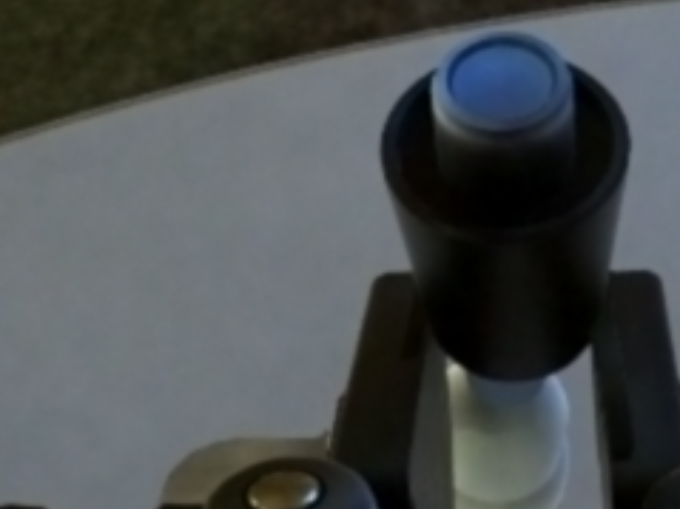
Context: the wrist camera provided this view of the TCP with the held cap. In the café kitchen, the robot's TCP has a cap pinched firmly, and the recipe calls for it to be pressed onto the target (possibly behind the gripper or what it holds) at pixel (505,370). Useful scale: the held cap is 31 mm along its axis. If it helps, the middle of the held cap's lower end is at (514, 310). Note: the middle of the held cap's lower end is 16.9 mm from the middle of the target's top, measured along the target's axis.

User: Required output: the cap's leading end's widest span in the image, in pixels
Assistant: 175

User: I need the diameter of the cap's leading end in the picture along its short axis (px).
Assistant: 146

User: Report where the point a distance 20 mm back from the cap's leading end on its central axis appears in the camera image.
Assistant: (506, 169)

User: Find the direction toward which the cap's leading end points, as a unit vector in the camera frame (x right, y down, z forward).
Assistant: [-0.03, 0.63, 0.78]

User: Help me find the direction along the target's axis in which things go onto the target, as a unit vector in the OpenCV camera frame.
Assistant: [-0.14, 0.54, 0.83]

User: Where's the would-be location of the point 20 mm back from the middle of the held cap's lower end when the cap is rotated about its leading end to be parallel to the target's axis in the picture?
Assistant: (532, 191)

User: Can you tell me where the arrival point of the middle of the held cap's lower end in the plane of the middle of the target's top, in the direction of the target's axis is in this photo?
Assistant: (503, 389)

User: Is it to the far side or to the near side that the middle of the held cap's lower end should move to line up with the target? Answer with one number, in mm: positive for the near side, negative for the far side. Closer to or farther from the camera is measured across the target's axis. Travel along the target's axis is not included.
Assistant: -2.0

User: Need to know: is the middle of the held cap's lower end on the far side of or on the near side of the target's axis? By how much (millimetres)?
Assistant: 2.0 mm to the near side

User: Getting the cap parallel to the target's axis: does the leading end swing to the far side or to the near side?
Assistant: Far side

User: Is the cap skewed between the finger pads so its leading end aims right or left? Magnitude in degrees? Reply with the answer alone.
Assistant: 1° left

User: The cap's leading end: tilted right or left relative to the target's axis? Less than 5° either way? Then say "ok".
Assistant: Right

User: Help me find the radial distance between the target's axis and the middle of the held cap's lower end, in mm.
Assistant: 2.0
